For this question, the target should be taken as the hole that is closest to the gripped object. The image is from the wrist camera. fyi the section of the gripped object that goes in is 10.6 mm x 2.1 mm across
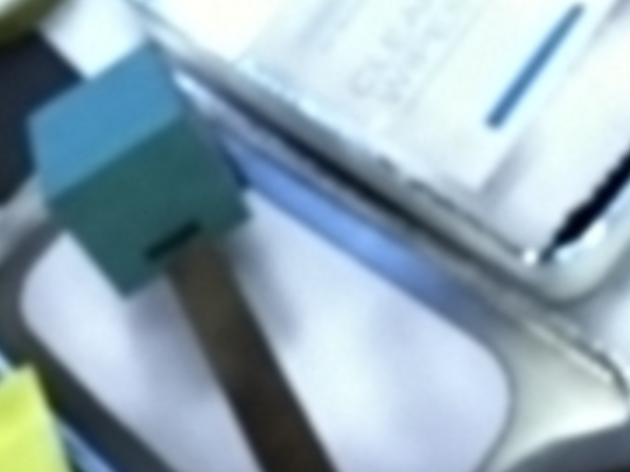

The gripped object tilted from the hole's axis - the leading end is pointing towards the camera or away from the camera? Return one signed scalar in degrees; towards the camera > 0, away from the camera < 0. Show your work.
If it were straight, the gripped object would be seen about 32° from end-on
It's seen about 56° from end-on
Its back end leans 56 - 32 = 24° away from the camera, so its leading end points towards the camera
Final answer: 24

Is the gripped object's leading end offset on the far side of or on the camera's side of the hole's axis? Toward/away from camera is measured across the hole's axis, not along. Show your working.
Leading end at (188, 249), hole at (172, 241)
Gap along the axis ≈ 9.4 mm
Pushed straight in, it lands at (178, 223)
Its miss has a component of 14.9 px towards the camera
Scale that way ≈ 4.67 px/mm
Offset = 14.9 / 4.67 = 3.2 mm
Final answer: camera's side

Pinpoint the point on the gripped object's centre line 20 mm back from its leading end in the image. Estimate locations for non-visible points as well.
(232, 338)

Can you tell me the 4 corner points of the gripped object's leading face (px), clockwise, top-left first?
(160, 261), (211, 231), (215, 237), (165, 266)

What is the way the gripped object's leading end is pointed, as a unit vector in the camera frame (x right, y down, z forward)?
[-0.45, -0.69, 0.57]

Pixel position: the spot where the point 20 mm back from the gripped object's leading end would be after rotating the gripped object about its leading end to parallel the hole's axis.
(212, 310)

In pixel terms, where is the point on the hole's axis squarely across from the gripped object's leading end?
(182, 267)

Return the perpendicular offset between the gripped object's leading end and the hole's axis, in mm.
3.8
